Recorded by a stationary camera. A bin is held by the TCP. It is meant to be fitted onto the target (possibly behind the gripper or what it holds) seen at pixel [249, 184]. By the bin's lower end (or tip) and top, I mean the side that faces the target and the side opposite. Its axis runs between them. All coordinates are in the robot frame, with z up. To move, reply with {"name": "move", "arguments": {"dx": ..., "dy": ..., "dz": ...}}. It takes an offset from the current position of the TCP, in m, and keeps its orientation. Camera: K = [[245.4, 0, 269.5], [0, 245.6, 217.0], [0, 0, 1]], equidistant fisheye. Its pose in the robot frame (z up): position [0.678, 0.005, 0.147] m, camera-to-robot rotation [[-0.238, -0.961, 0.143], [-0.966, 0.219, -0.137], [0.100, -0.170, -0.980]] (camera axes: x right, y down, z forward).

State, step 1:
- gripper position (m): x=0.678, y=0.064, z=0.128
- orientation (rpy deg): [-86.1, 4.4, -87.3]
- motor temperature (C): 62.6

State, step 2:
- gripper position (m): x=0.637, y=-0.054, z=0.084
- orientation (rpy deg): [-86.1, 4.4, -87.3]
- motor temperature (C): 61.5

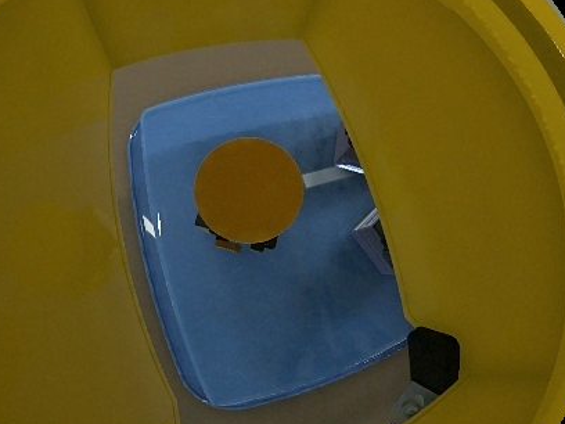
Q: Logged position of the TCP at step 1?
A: x=0.678, y=0.064, z=0.128
